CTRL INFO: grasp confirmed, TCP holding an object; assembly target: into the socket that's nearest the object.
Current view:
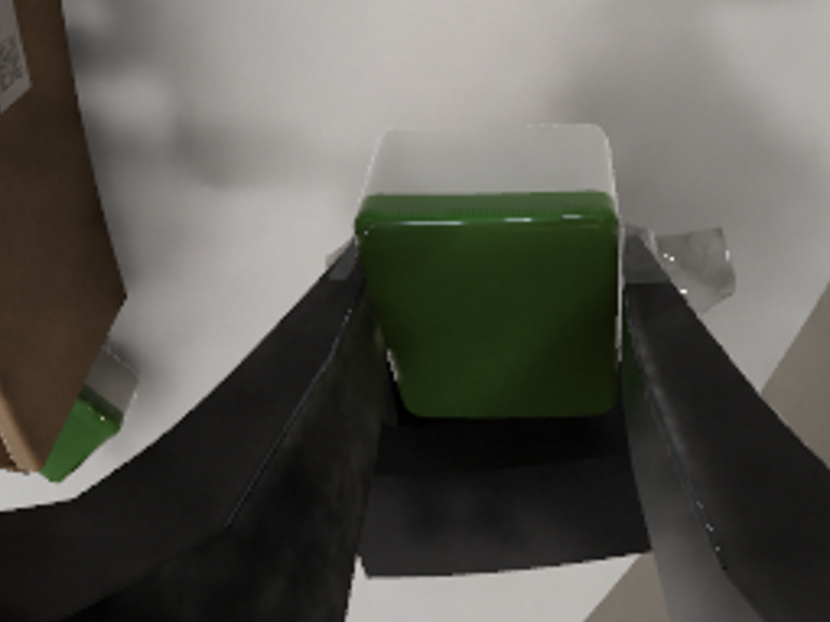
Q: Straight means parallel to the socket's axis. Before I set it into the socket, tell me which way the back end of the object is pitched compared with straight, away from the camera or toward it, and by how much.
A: Toward the camera by 11°
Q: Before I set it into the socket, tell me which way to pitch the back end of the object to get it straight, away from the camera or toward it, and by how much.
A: Away from the camera by 11°
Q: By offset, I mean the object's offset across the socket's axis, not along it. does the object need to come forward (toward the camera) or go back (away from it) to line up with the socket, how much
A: back, 6.5 mm
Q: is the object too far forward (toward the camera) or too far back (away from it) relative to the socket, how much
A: too far forward, 6.5 mm
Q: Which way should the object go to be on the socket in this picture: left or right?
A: left
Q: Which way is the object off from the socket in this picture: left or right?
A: right
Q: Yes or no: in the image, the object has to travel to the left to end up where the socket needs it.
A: Yes
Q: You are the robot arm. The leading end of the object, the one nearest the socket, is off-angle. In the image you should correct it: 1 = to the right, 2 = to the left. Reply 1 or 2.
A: 2
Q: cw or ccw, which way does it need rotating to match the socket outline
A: ccw
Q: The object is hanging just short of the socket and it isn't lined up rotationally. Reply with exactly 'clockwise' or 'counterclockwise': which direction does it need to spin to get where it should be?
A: counterclockwise
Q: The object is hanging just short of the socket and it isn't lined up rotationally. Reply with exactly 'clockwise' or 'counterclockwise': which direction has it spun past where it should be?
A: clockwise
